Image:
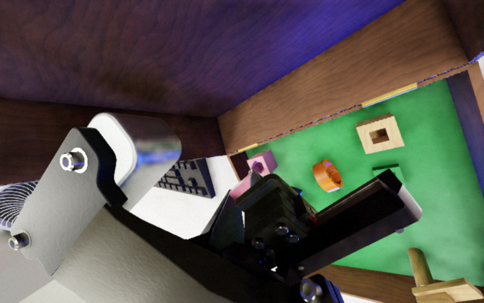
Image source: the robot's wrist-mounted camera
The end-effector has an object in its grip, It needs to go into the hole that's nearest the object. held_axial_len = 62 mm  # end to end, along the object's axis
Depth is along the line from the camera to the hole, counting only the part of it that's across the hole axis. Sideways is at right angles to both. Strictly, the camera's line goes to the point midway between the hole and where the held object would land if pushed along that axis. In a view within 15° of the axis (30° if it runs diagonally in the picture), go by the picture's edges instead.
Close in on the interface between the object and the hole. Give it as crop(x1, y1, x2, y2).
crop(200, 130, 300, 230)
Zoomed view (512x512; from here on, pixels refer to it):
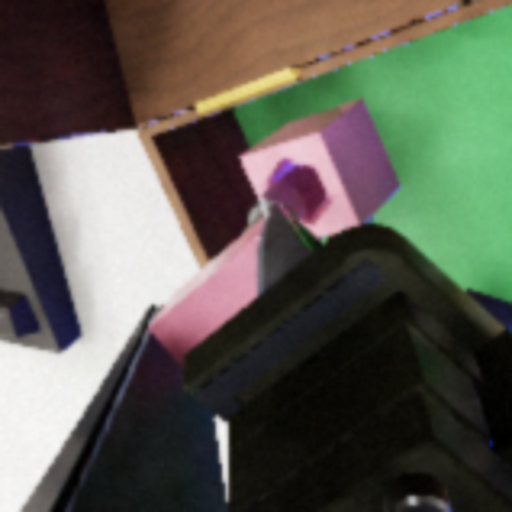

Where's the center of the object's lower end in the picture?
(282, 205)

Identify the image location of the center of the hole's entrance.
(298, 191)

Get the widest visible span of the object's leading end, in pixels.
46 px

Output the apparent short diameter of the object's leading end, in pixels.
42 px

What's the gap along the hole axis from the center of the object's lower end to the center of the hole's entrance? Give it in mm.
3.0 mm

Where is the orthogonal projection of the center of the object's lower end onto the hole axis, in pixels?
(292, 196)

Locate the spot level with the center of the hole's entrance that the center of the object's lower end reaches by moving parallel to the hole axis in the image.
(288, 200)

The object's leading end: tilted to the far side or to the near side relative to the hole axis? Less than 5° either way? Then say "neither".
far side

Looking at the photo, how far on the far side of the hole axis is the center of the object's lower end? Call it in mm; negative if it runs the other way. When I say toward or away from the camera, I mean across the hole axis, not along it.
4.3

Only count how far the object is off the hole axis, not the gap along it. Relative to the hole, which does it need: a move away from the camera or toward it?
toward

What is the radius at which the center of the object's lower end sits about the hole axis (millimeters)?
4.3 mm
